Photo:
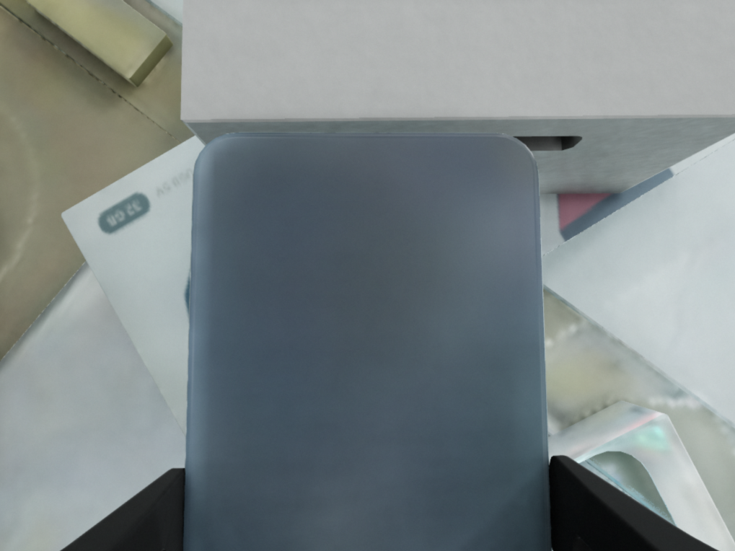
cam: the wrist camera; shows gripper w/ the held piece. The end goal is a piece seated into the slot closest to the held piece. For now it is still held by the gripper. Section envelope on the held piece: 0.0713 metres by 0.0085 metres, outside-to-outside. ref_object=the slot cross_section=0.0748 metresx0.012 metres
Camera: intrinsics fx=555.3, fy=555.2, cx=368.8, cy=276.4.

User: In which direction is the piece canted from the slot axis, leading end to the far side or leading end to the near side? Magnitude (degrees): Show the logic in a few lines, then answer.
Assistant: If it were straight, the piece would be seen about 71° from end-on
It's seen about 70° from end-on
Its rear end leans 71 - 70 = 1° to the near side, so its leading end points to the far side
Answer: 1° to the far side
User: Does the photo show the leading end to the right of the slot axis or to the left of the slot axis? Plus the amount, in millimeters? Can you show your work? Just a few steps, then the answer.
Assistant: Leading end at [366, 136], slot at [436, 144]
Gap along the axis ≈ 7.6 mm
Pushed straight in, it lands at [366, 101]
Its miss has a component of 68.6 px left
Scale that way ≈ 4.2 px/mm
Offset = 68.6 / 4.2 = 16.3 mm
Answer: 16.3 mm left
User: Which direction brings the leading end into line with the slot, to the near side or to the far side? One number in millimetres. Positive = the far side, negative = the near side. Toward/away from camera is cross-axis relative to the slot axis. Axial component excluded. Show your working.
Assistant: Leading end at [366, 136], slot at [436, 144]
Gap along the axis ≈ 7.6 mm
Pushed straight in, it lands at [366, 101]
Its miss has a component of 45.3 px to the near side
Scale that way ≈ 1.48 px/mm
Offset = 45.3 / 1.48 = 30.6 mm
Answer: 30.6
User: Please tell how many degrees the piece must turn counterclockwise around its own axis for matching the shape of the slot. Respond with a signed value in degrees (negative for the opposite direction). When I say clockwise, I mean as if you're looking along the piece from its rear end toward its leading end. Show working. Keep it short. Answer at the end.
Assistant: Across its leading end, its midline runs from [216, 135] to [515, 136]
Matched to the slot, that would run from [217, 136] to [515, 135]
So it's rolled about 1° clockwise
Answer: 1
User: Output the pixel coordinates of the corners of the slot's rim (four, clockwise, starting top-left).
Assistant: [292, 138], [586, 135], [569, 150], [298, 153]
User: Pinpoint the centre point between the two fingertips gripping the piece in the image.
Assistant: [367, 487]
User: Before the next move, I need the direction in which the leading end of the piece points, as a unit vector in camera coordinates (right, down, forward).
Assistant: [0.00, -1.00, 0.10]
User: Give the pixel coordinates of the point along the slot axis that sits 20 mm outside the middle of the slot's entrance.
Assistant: [437, 219]
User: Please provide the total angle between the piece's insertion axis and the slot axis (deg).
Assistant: 1
